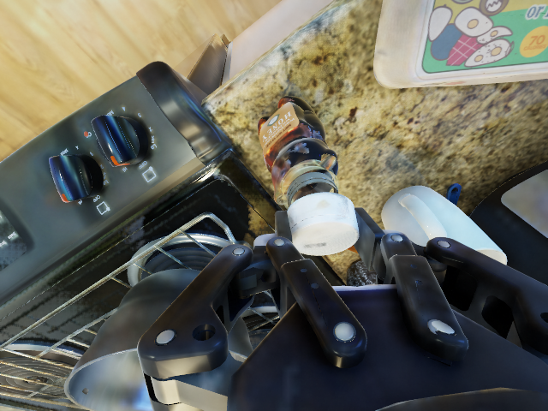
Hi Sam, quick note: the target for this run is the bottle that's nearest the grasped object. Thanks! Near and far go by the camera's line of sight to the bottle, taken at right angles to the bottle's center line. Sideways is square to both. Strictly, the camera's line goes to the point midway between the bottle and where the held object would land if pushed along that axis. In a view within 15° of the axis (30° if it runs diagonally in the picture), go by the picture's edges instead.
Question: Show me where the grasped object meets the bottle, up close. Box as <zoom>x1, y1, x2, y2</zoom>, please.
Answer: <zoom>270, 140, 380, 250</zoom>
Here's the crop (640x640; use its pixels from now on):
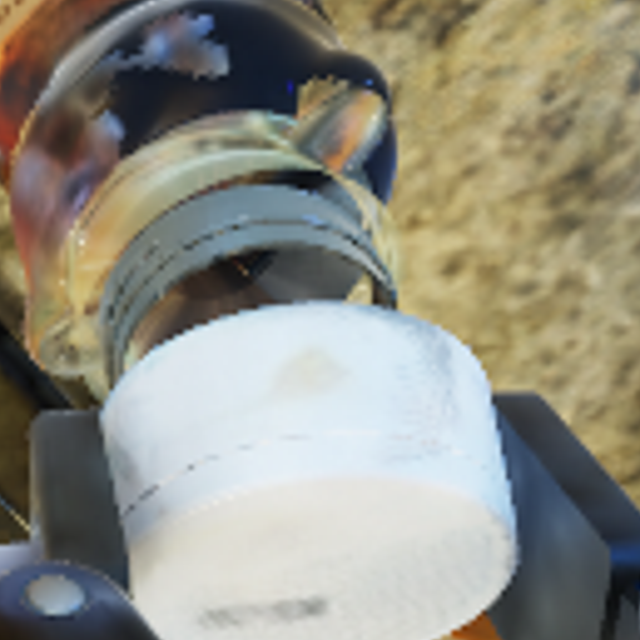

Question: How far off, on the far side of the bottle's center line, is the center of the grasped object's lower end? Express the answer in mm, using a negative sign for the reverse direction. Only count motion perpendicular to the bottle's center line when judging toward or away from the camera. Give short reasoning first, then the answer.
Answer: Leading end at (289, 425), bottle at (260, 365)
Gap along the axis ≈ 14.4 mm
Pushed straight on, it lands at (259, 344)
Its miss has a component of 20.2 px to the near side
Scale that way ≈ 6.9 px/mm
Offset = 20.2 / 6.9 = 2.9 mm
So: -2.9

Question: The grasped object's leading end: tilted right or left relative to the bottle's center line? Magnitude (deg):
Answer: right, 10°

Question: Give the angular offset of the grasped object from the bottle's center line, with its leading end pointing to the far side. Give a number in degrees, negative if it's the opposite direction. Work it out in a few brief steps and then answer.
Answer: Leading end at (289, 425)
10 mm back along its center line: (302, 506)
If it were straight, that would be at (313, 488)
The difference has a component of 16.3 px to the far side
At about 7.17 px/mm, that's 16.3 / 7.17 = 2.3 mm
Its tail end leans asin(2.3 / 10) = 13° that way, so its leading end points to the near side
So: -13
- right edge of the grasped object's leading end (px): (487, 382)
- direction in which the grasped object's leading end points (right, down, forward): [-0.03, -0.80, 0.60]
